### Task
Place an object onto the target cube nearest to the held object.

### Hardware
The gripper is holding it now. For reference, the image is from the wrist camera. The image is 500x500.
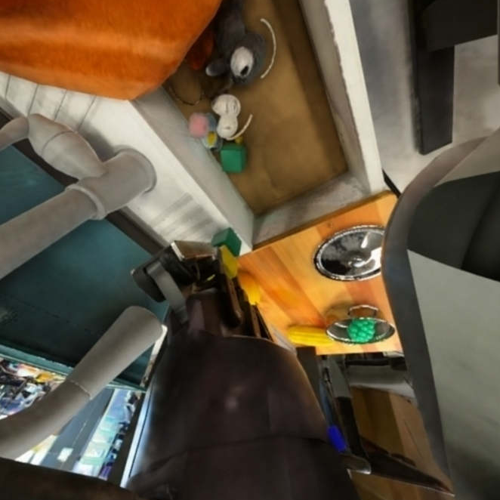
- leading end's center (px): (221, 258)
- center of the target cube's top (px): (223, 252)
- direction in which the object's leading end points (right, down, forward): [0.08, -0.52, 0.85]
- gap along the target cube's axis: 10.8 mm
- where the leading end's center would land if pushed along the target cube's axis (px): (223, 252)
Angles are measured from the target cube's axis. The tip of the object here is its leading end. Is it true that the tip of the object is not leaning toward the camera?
Yes
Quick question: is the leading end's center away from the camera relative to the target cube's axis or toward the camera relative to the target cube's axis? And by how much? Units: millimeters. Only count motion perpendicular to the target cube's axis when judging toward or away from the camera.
0.1 mm toward
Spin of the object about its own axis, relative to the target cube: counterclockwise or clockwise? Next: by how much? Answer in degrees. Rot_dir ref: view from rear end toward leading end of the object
1 degree counterclockwise
